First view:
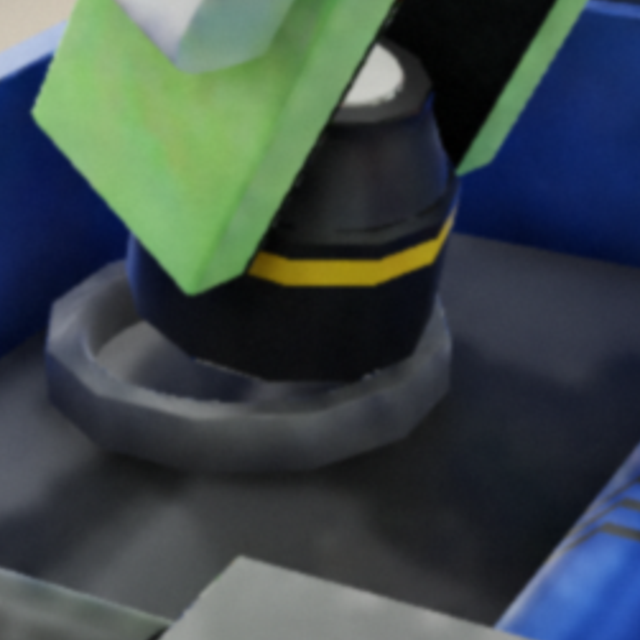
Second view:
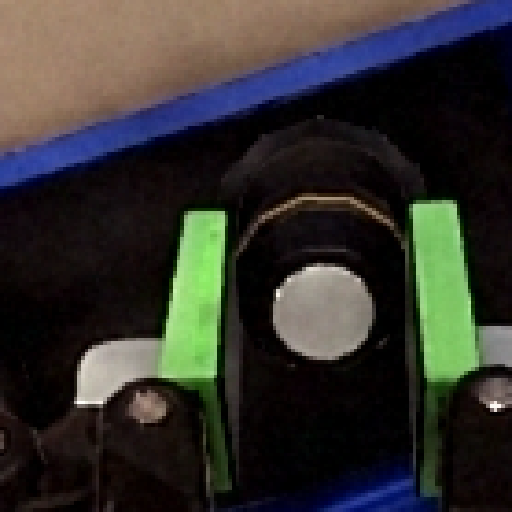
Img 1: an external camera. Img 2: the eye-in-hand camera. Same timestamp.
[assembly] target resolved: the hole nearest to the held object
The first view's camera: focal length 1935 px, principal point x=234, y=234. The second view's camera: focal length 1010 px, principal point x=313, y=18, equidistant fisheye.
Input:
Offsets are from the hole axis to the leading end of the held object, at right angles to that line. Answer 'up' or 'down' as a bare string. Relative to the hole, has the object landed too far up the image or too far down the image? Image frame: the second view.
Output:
down

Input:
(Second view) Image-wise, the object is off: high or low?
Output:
Low

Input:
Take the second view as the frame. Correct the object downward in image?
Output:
No

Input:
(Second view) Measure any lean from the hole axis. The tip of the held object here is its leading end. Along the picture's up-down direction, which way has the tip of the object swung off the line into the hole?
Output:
Upward
